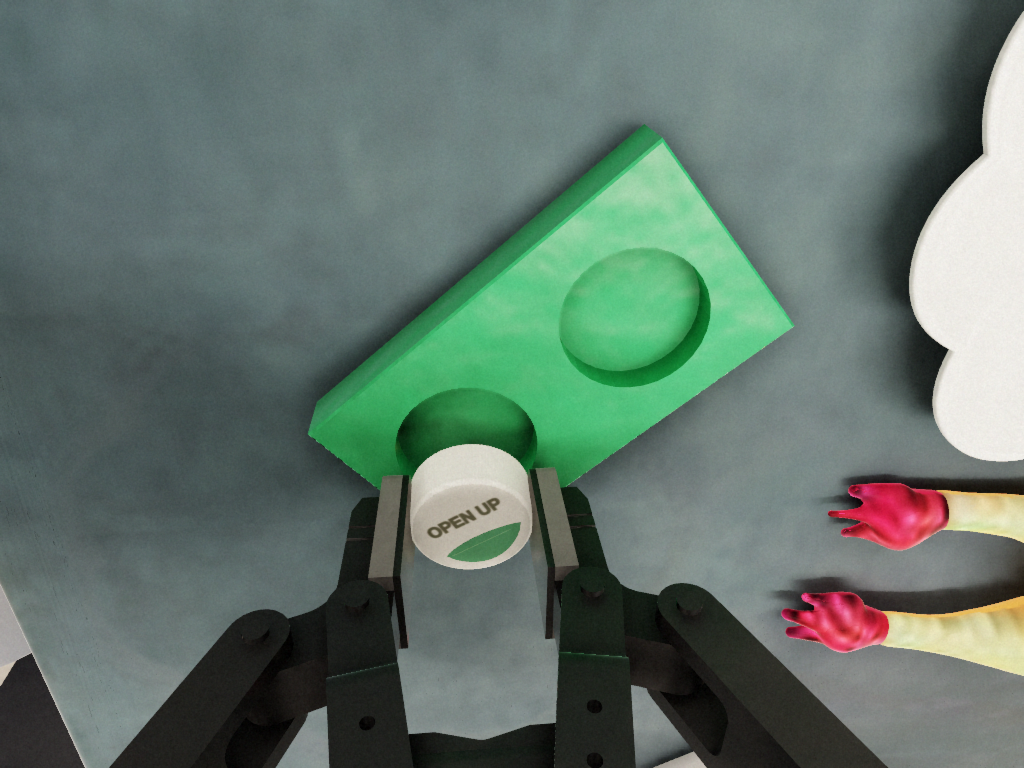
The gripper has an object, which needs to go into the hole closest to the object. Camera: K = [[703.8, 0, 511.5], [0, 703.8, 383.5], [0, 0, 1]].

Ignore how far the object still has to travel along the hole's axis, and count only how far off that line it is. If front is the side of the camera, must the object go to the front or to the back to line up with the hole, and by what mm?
To the front, 11 mm.

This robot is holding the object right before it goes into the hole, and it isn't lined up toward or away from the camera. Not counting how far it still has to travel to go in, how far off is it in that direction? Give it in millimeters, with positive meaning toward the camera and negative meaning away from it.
-11 mm

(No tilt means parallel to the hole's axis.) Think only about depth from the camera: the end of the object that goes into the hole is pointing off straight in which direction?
Toward the camera

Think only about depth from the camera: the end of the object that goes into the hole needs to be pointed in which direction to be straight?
Away from the camera

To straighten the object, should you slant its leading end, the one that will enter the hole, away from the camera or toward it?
away
